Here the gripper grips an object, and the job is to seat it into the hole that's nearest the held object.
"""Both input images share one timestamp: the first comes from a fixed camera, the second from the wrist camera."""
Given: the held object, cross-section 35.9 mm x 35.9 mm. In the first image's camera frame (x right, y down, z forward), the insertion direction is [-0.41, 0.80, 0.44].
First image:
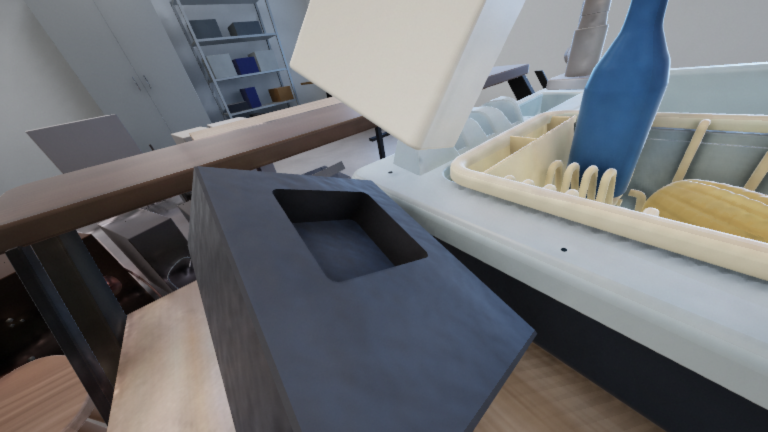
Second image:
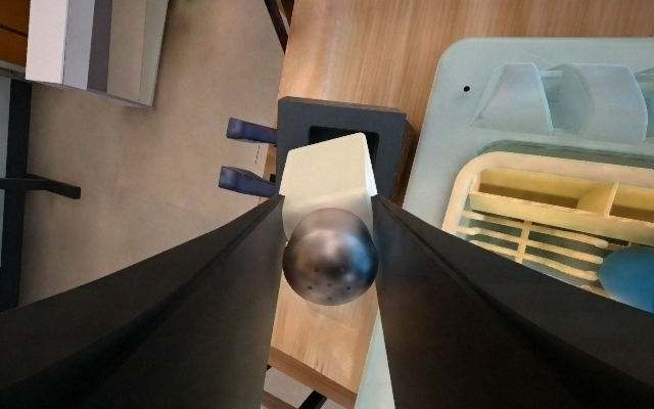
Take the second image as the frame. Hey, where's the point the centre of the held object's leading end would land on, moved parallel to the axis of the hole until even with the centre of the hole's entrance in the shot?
(334, 158)
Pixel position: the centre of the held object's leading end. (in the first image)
(383, 115)
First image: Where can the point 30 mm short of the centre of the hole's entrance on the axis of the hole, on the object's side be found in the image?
(392, 138)
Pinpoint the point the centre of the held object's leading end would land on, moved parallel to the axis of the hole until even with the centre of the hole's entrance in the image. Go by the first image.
(340, 218)
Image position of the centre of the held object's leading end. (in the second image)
(334, 176)
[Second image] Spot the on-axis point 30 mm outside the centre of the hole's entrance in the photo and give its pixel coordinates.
(340, 181)
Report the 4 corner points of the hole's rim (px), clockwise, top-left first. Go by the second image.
(308, 125), (380, 132), (369, 199), (303, 192)
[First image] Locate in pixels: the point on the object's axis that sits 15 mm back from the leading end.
(409, 54)
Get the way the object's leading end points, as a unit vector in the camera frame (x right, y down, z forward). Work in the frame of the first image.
[-0.42, 0.78, 0.46]
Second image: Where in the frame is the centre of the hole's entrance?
(340, 164)
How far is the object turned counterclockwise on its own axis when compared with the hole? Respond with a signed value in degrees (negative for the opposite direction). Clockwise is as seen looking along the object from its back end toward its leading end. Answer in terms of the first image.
20
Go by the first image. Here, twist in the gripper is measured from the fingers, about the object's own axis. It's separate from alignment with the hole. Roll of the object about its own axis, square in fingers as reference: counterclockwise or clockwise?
Counterclockwise
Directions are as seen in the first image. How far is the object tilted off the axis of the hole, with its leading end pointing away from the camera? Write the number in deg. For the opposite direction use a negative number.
2
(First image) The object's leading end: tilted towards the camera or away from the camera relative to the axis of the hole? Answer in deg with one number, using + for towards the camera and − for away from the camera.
-2
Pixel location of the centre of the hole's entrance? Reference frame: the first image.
(353, 223)
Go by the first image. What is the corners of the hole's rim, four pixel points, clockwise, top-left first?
(269, 188), (365, 192), (431, 256), (331, 284)
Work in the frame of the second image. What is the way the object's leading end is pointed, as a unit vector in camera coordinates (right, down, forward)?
[0.04, -0.43, 0.90]
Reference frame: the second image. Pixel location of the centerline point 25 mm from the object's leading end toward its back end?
(333, 198)
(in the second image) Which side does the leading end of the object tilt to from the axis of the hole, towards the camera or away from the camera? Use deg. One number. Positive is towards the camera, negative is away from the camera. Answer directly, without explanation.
2
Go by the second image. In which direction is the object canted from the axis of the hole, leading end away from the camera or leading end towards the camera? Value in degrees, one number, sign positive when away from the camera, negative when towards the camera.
-2
